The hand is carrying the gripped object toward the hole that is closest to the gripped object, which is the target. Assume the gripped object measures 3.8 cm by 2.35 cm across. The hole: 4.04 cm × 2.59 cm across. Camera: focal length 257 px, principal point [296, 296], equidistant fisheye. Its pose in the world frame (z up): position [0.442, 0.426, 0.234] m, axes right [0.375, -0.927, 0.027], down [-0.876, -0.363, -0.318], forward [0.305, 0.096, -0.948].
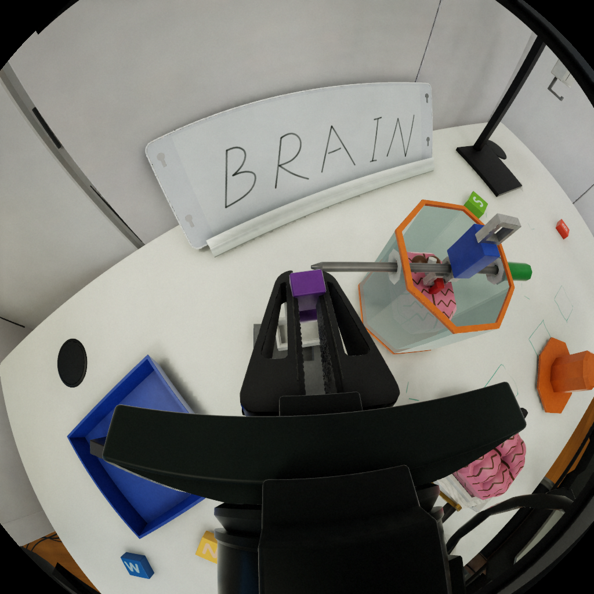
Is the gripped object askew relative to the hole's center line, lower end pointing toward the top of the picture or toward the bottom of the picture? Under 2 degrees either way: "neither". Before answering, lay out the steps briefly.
Lower end at [299, 333]
50 mm back along its center line: [302, 317]
If it were straight, that would be at [303, 318]
The difference has a component of 1.4 px toward the top of the picture
At about 1.58 px/mm, that's 1.4 / 1.58 = 0.9 mm
Its back end leans asin(0.9 / 50) = 1° that way, so its lower end points toward the bottom of the picture
Answer: neither
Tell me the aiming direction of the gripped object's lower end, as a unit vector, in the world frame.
[-0.01, -0.01, -1.00]
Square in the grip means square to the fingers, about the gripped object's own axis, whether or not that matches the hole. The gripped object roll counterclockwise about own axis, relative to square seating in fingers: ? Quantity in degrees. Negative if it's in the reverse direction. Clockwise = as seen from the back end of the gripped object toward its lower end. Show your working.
Across its lower end, its midline runs from [276, 337] to [323, 330]
Square in the fingers, that would run from [276, 334] to [323, 332]
So it's rolled about 7° counterclockwise
Answer: 7
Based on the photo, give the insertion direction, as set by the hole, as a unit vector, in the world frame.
[0.00, 0.00, -1.00]
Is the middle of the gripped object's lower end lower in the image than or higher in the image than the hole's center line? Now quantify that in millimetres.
8.9 mm higher
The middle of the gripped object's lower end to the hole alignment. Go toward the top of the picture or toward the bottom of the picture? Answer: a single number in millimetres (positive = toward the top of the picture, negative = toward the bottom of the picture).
-8.9
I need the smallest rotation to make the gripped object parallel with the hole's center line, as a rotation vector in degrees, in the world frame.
[1, -1, 0]
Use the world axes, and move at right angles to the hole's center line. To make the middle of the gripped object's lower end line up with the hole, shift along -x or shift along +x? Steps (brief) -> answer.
Move right ≈ -8.7 mm, along [0.38, -0.93, 0.00]
Move toward the bottom of the picture ≈ 8.9 mm, along [-0.93, -0.38, 0.00]
x: -8.7 × 0.38 + 8.9 × -0.93 = -11.6 mm
Answer: -x
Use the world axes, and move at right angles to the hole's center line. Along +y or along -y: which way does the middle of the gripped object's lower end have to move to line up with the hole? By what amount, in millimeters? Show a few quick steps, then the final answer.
Move right ≈ -8.7 mm, along [0.38, -0.93, 0.00]
Move toward the bottom of the picture ≈ 8.9 mm, along [-0.93, -0.38, 0.00]
y: -8.7 × -0.93 + 8.9 × -0.38 = 4.7 mm
Answer: 4.7 mm +y
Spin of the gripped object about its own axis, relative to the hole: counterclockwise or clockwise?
Counterclockwise
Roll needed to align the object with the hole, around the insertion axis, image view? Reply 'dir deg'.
cw 7
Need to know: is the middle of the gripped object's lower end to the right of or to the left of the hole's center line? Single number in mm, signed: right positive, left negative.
8.7
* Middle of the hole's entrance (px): [289, 345]
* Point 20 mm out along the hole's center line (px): [288, 342]
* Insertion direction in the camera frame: [-0.03, 0.32, 0.95]
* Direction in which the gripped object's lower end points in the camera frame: [-0.02, 0.34, 0.94]
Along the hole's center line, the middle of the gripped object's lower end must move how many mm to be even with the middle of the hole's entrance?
Can't tell exactly when looking along the axis: probably 0 to 17 mm. A side view would settle it.
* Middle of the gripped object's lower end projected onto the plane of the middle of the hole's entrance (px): [299, 335]
